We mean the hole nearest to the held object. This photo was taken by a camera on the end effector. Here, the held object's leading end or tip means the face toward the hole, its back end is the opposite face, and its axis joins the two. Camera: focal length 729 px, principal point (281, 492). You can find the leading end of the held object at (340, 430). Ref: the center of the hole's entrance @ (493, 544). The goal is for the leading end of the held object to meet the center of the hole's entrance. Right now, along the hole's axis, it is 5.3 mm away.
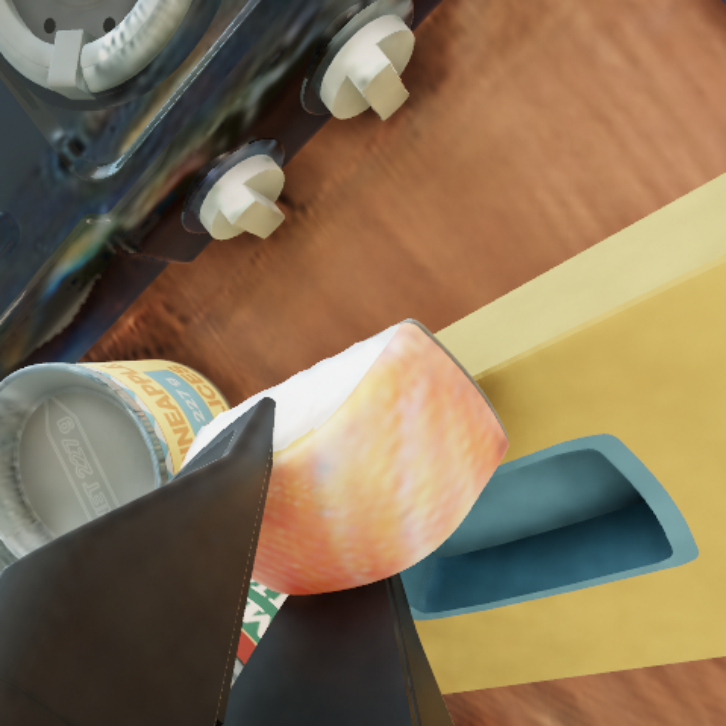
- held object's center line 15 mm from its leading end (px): (308, 489)
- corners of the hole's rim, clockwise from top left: (336, 533), (599, 438), (687, 558), (420, 618)
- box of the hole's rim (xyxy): [336, 438, 687, 618]
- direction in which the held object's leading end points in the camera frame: [0.41, -0.71, 0.57]
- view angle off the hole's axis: 48 deg
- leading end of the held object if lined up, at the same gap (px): (489, 564)
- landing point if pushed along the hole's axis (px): (349, 412)
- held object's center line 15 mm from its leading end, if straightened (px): (313, 486)
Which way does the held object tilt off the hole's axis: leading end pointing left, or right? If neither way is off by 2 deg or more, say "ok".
right
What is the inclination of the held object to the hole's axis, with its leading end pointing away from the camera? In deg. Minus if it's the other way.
-4
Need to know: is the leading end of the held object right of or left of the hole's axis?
left
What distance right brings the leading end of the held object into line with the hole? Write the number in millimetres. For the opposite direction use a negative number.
33.8
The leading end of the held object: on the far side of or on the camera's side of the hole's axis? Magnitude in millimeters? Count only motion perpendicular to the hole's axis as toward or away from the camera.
22.2 mm to the camera's side
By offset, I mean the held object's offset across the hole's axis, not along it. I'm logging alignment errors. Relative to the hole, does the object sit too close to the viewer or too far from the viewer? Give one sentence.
It sits too close to the viewer.
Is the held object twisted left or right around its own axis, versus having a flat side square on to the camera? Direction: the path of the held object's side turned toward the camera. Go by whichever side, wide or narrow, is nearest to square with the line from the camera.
right
